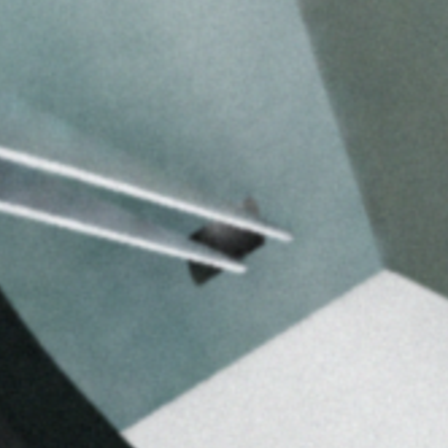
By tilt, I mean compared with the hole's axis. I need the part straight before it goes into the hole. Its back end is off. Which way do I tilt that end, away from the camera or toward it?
Toward the camera.
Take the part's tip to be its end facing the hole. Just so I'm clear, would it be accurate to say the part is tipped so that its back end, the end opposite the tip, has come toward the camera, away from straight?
No
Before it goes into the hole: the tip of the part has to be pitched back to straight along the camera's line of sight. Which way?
Away from the lens
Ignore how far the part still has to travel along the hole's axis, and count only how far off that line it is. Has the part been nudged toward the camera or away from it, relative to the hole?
Toward it
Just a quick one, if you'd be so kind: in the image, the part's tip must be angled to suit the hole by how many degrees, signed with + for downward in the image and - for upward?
+3°
